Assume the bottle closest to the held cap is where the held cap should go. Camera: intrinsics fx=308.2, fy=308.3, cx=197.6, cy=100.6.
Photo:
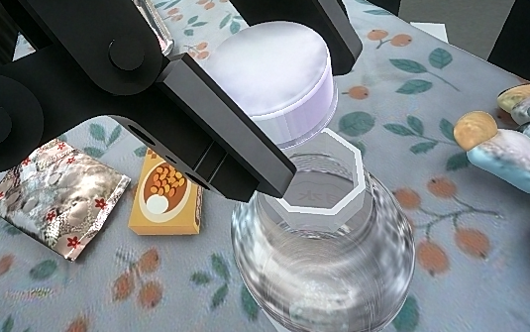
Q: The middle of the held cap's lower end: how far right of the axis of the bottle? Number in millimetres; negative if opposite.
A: -6.9
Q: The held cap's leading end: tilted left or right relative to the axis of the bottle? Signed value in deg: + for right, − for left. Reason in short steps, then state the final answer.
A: Leading end at (271, 99)
10 mm back along its center line: (261, 74)
If it were straight, that would be at (265, 71)
The difference has a component of 4.3 px left
At about 4.33 px/mm, that's 4.3 / 4.33 = 1.0 mm
Its rear end leans asin(1.0 / 10) = 6° that way, so its leading end points right
Final answer: 6
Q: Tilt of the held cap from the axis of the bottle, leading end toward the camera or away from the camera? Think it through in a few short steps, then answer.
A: If it were straight, the held cap would be seen about 43° from end-on
It's seen about 40° from end-on
Its rear end leans 43 - 40 = 3° toward the camera, so its leading end points away from the camera
Final answer: Away
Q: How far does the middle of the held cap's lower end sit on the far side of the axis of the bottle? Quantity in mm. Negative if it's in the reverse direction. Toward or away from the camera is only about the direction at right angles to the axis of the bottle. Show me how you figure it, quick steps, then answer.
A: Leading end at (271, 99), bottle at (309, 166)
Gap along the axis ≈ 12.3 mm
Pushed straight on, it lands at (276, 128)
Its miss has a component of 40.8 px away from the camera
Scale that way ≈ 3.14 px/mm
Offset = 40.8 / 3.14 = 13.0 mm
Final answer: 13.0
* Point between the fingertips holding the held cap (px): (281, 102)
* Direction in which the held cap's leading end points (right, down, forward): [0.39, 0.60, 0.70]
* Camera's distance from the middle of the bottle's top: 8.4 cm
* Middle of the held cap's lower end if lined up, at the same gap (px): (306, 138)
